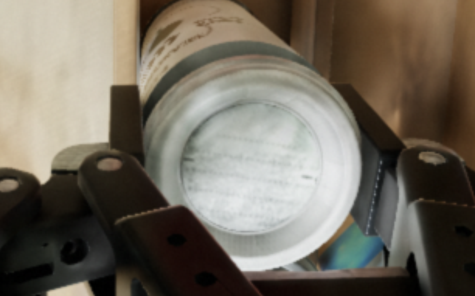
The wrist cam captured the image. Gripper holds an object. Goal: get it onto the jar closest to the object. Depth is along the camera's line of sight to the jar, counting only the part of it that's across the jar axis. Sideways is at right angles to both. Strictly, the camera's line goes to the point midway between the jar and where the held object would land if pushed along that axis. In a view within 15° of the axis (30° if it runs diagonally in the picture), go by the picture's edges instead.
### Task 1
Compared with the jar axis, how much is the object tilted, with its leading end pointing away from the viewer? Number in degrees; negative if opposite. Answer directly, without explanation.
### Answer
-4
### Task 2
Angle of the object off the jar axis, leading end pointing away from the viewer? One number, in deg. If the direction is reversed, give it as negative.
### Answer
-4
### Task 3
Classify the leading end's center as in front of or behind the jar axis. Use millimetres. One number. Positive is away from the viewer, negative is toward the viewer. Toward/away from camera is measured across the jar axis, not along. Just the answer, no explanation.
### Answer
+2
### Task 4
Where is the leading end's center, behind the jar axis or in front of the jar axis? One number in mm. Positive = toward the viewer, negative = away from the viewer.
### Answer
-2
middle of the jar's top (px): [241, 145]
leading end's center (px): [248, 163]
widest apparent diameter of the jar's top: 212 px
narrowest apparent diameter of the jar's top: 198 px
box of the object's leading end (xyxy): [136, 54, 359, 263]
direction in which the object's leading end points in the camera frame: [-0.03, -0.26, 0.96]
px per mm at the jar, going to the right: 4.3
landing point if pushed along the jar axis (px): [244, 153]
